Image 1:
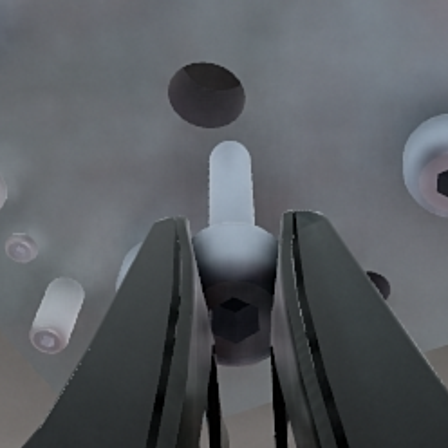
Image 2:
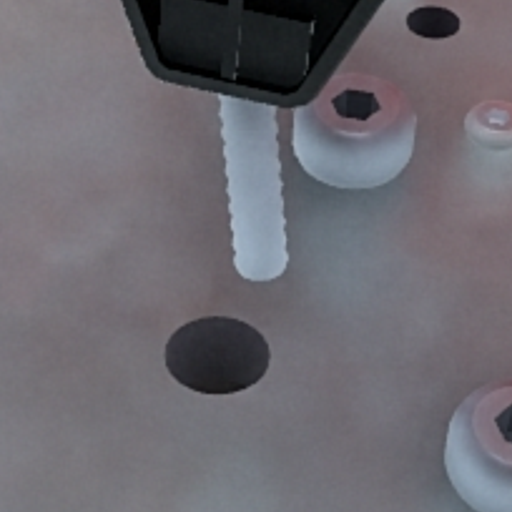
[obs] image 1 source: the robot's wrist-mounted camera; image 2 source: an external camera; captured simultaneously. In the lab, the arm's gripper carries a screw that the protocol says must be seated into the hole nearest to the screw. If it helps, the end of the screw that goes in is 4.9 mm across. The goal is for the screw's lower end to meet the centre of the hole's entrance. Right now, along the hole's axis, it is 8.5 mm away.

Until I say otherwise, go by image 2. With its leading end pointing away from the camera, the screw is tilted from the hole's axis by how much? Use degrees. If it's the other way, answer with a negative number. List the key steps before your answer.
If it were straight, the screw would be seen about 45° from end-on
It's seen about 56° from end-on
Its rear end leans 56 - 45 = 11° away from the camera, so its leading end points towards the camera
Answer: -11
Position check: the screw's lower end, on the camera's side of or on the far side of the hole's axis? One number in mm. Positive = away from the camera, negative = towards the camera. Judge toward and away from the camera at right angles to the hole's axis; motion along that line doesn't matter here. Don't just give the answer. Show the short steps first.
Image 2: leading end at (261, 267), hole at (217, 354)
Image 1: leading end at (229, 157), hole at (206, 95)
Let g be the gap along the axis, d the offset away from image 2's camera, and s the offset to the right in image 2
s ≈ 3.9 mm
In image 2 it looks 8.1 mm out along the axis: 0.68 g + 0.74 d - 0.01 s = 8.1
In image 1 it looks 6.2 mm out along the axis: 0.57 g - 0.41 d + 0.71 s = 6.2
Solving: g = 8.4 mm, d = 3.3 mm
Answer: +3.3
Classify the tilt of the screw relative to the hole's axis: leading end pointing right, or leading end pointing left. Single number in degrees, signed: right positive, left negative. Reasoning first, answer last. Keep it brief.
Leading end at (261, 267)
10 mm back along its center line: (253, 173)
If it were straight, that would be at (265, 186)
The difference has a component of 12.1 px left
At about 11.36 px/mm, that's 12.1 / 11.36 = 1.1 mm
Its rear end leans asin(1.1 / 10) = 6° that way, so its leading end points right
Answer: +6
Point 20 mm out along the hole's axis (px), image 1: (177, 195)
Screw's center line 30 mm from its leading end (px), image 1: (234, 311)
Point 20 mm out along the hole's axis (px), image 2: (220, 197)
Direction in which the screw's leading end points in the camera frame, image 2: [0.10, 0.82, 0.57]
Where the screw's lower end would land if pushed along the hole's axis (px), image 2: (258, 330)
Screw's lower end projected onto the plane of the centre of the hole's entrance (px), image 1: (239, 117)
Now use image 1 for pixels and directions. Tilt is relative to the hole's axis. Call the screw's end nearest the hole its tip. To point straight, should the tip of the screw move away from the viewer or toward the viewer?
toward
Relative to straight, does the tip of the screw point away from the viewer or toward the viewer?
away
